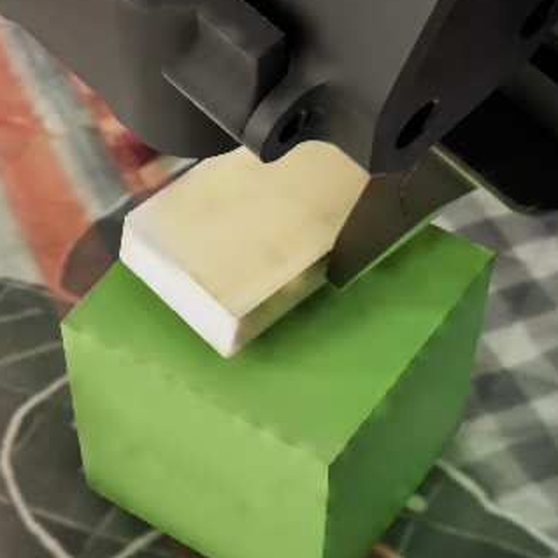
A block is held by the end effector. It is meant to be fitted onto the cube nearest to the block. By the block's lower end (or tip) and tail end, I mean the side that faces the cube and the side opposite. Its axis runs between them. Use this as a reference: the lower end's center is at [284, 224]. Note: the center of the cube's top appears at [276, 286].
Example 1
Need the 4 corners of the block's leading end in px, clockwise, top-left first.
[116, 258], [336, 100], [446, 191], [225, 362]

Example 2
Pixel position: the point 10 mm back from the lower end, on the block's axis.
[294, 192]

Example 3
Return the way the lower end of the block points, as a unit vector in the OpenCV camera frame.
[-0.03, 0.49, 0.87]

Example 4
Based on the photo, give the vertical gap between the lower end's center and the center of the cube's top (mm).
6 mm

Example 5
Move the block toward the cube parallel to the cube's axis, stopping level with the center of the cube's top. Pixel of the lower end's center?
[284, 244]

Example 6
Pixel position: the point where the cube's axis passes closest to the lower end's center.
[277, 265]

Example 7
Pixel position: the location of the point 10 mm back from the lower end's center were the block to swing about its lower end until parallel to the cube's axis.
[285, 188]

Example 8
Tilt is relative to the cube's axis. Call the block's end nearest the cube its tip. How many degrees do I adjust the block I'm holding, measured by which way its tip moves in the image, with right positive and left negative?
9°

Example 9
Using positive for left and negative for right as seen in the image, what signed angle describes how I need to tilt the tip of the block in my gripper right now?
-9°

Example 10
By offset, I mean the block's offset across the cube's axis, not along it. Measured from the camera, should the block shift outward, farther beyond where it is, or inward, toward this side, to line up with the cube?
Inward

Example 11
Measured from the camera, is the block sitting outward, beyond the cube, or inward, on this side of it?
Outward

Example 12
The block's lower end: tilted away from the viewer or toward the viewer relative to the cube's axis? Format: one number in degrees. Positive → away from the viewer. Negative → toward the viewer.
6

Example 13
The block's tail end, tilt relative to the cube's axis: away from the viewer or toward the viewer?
toward

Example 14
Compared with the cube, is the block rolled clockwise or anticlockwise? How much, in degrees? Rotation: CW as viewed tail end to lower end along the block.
clockwise, 11°

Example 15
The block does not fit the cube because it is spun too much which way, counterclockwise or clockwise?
clockwise

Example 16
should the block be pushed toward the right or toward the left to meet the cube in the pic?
toward the left

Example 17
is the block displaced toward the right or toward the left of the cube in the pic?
toward the right

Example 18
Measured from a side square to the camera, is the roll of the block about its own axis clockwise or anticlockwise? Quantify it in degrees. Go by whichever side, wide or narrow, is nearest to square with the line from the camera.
clockwise, 31°
